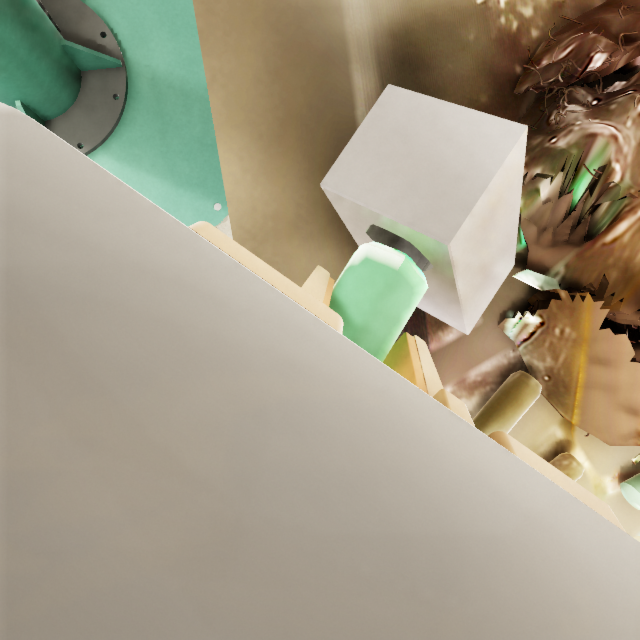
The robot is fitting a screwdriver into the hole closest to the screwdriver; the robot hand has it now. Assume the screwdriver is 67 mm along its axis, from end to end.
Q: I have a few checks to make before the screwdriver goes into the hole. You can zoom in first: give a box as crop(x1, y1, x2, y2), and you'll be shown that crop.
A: crop(310, 170, 510, 370)
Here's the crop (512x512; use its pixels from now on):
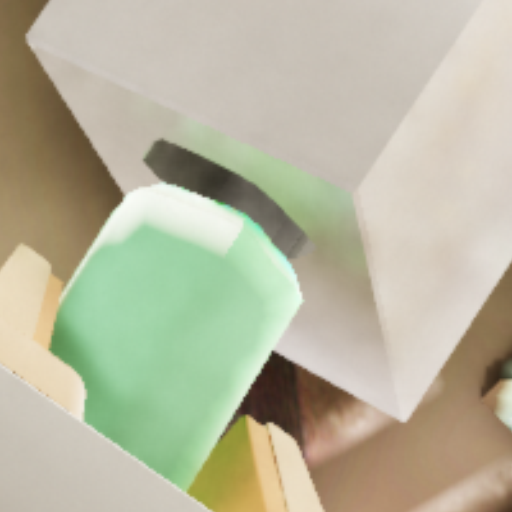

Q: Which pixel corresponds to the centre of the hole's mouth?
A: [226, 202]

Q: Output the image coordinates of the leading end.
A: [217, 235]

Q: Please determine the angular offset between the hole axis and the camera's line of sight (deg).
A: 75

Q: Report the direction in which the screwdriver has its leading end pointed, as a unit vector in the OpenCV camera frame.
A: [0.53, -0.82, 0.23]

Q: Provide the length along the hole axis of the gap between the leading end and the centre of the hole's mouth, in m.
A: 0.0062

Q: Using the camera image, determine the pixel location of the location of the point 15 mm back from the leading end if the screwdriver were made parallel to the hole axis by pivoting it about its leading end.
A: [144, 344]

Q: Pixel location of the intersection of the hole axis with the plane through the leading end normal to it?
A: [197, 244]

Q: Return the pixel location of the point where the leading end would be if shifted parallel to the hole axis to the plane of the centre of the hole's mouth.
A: [247, 190]

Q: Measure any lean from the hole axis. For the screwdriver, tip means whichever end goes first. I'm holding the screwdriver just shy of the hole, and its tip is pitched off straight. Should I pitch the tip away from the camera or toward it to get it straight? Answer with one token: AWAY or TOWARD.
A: TOWARD

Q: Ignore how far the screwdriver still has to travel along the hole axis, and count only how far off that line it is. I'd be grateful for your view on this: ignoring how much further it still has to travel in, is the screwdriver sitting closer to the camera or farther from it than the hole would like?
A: closer

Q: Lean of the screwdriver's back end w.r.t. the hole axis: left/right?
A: Right

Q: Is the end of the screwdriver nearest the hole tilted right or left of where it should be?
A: left
